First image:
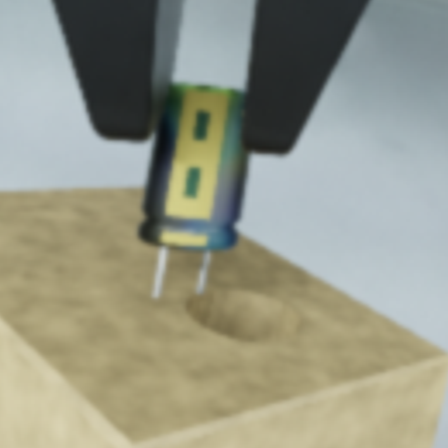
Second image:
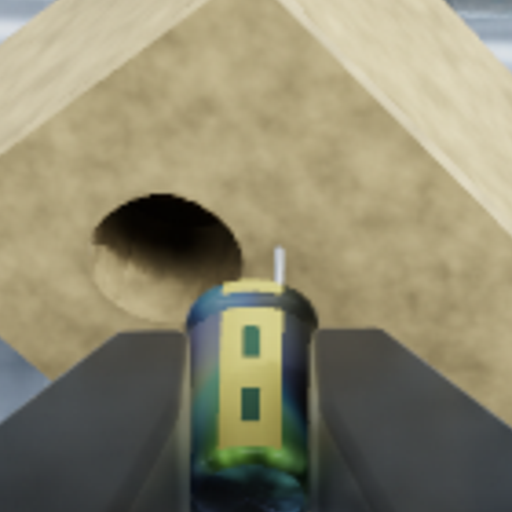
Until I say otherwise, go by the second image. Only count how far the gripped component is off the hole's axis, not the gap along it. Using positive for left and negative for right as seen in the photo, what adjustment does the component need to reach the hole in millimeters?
+6 mm

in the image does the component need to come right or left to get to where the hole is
left

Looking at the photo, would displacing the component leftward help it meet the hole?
Yes

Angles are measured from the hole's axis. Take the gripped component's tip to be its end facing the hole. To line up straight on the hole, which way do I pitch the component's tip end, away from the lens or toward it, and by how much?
Away from the lens, 10°

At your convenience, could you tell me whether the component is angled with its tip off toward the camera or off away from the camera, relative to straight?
Toward

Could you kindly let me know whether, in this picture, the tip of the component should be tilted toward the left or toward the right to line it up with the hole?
The tip should be tilted toward the right.
